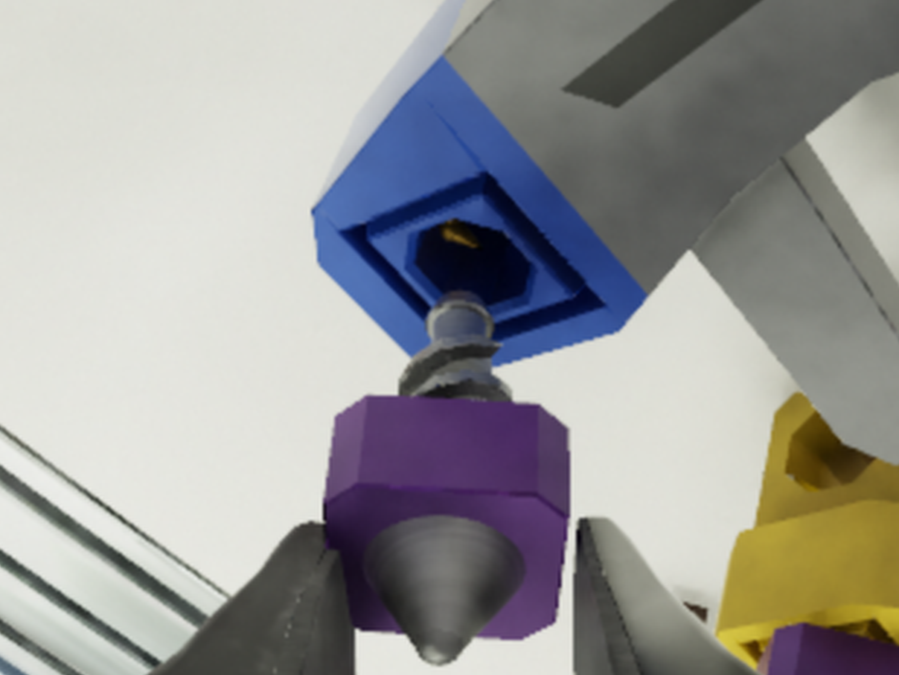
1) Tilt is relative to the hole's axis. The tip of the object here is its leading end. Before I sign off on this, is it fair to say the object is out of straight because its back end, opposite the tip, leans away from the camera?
No
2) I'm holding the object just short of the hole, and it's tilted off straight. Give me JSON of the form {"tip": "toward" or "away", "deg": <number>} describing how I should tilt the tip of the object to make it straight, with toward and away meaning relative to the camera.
{"tip": "toward", "deg": 9}
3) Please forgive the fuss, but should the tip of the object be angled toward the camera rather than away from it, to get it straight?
Yes
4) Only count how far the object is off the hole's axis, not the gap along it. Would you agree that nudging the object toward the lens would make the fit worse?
No
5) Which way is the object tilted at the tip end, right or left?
Left
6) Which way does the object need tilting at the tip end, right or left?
Right
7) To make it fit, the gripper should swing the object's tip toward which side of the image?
Right
